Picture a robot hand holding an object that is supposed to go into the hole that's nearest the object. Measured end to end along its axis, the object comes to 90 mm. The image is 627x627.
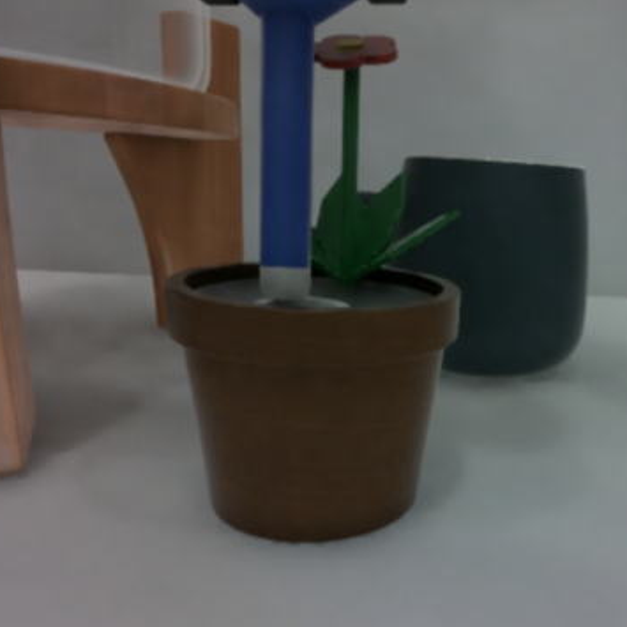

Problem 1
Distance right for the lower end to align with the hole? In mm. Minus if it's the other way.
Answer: 3.3
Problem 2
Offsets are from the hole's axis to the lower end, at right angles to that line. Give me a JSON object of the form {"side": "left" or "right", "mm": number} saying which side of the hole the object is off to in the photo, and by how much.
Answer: {"side": "left", "mm": 3.3}
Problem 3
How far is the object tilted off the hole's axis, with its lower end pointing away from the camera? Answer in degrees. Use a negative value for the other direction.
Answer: -7
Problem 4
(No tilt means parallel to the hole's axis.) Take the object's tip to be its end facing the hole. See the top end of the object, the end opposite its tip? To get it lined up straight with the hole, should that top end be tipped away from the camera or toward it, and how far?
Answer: Toward the camera, 7 degrees.
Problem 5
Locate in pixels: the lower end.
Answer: (285, 299)
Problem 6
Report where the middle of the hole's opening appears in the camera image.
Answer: (300, 306)
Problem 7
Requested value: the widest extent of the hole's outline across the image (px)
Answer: 70 px
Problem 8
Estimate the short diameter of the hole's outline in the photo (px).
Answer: 14 px
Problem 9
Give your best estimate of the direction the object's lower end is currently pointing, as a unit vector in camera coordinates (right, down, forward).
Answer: [-0.05, 0.99, 0.14]
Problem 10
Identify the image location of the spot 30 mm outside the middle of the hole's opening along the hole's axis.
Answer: (301, 165)
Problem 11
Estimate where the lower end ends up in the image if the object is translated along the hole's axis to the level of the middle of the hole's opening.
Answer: (285, 306)
